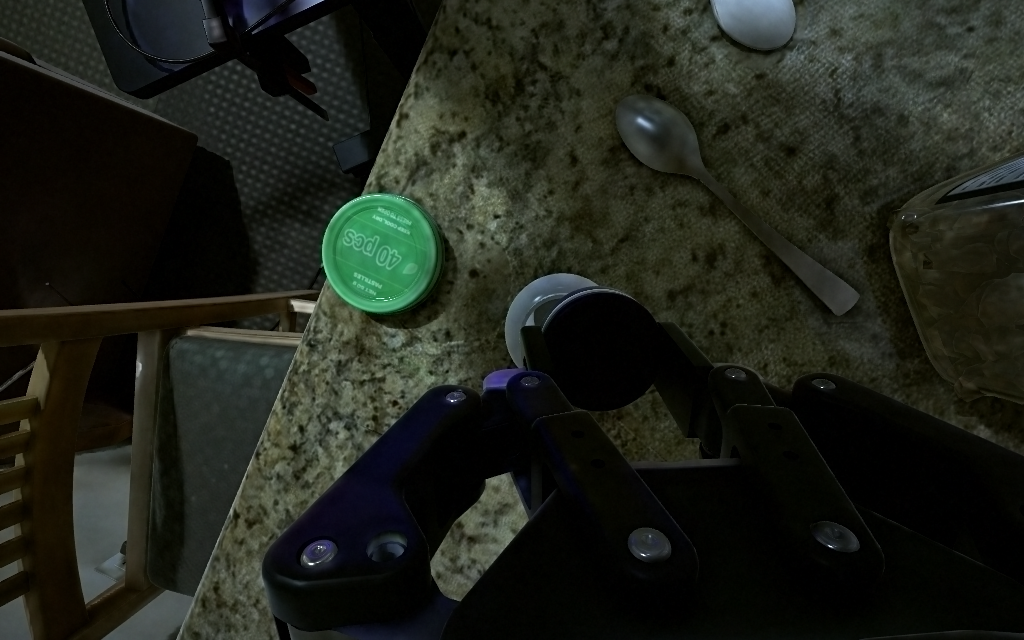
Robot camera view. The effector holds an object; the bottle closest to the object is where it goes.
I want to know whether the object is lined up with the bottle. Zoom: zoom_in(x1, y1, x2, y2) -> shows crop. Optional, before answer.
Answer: zoom_in(440, 230, 700, 490)
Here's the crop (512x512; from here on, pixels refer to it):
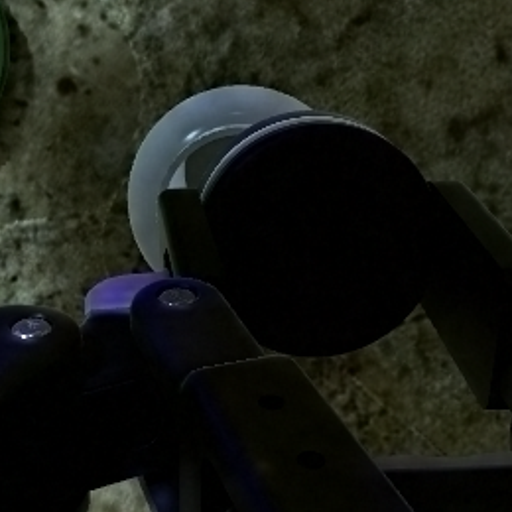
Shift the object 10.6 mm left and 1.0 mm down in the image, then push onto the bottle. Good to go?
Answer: Not yet. Swing the object's tail end 6.9° left and 8.5° up in the image, pivoting on its leading end. Then make that move, and slide it straight on.
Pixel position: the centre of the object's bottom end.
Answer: (304, 222)
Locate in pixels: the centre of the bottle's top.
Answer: (241, 212)
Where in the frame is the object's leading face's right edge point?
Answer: (417, 219)
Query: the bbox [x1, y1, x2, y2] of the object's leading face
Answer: [190, 109, 416, 328]
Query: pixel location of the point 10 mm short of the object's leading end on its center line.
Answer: (315, 239)
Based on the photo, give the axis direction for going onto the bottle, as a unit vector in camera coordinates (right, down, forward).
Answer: [0.09, -0.09, 0.99]
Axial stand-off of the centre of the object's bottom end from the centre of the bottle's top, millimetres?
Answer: Unclear when looking along the axis: about 11 to 31 mm. A look from the side would help.
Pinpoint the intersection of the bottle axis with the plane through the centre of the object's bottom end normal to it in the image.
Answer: (243, 227)
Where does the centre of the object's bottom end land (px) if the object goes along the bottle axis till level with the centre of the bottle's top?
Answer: (295, 207)
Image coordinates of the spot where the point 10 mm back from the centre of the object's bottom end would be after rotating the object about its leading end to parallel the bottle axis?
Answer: (308, 230)
